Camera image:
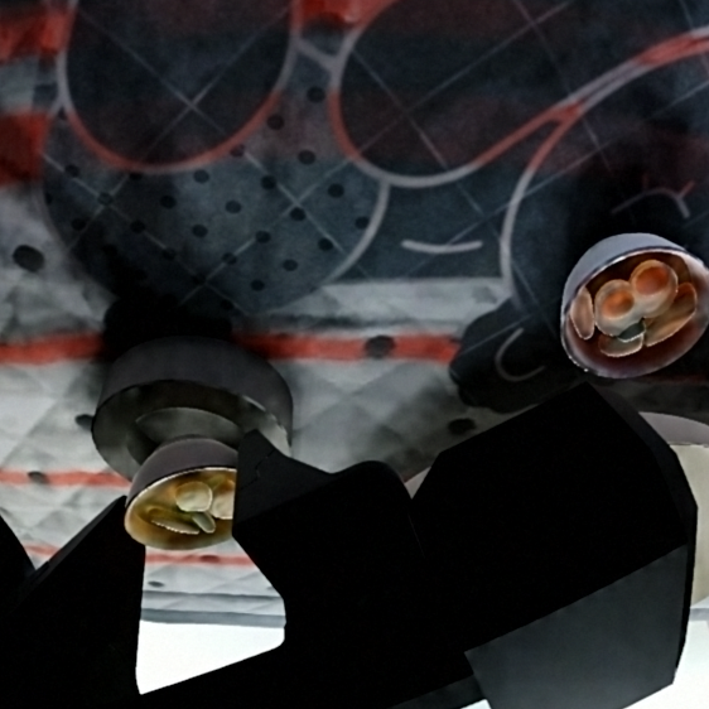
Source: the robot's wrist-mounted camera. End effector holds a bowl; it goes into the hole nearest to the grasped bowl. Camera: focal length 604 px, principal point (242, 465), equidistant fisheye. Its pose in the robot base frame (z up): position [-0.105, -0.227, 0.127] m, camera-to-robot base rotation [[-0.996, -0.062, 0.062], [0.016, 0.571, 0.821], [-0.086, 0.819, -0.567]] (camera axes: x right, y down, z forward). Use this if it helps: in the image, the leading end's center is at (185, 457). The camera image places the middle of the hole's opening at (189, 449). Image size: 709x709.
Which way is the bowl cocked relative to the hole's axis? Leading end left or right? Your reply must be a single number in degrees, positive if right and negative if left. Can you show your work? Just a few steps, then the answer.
Leading end at (185, 457)
20 mm back along its center line: (197, 512)
If it were straight, that would be at (175, 514)
The difference has a component of 21.2 px right
At about 3.54 px/mm, that's 21.2 / 3.54 = 6.0 mm
Its tail end leans asin(6.0 / 20) = 17° that way, so its leading end points left
Answer: -17
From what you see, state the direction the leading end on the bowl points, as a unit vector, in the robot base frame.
[0.31, 0.02, -0.95]
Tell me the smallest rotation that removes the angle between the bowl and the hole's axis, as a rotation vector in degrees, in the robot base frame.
[-1, 18, 0]
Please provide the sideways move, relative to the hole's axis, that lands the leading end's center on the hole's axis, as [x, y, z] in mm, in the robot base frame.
[-0.4, 2.4, 0.0]
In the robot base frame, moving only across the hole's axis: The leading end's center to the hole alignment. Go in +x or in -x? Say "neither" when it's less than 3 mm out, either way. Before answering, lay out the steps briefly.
Move right ≈ 0.8 mm, along [-0.98, 0.19, 0.00]
Move away from the camera ≈ 2.3 mm, along [0.19, 0.98, 0.00]
x: 0.8 × -0.98 + 2.3 × 0.19 = -0.3 mm
Answer: neither
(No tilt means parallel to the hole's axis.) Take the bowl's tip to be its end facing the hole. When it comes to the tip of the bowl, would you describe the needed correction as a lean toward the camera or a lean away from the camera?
Toward
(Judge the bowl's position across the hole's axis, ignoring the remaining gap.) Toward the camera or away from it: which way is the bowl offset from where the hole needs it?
Toward
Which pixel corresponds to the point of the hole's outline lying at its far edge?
(183, 484)
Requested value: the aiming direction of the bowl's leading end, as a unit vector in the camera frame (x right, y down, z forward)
[-0.22, -0.79, 0.58]
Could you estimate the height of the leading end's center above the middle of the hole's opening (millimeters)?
4.6 mm
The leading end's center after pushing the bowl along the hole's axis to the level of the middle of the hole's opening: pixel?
(187, 445)
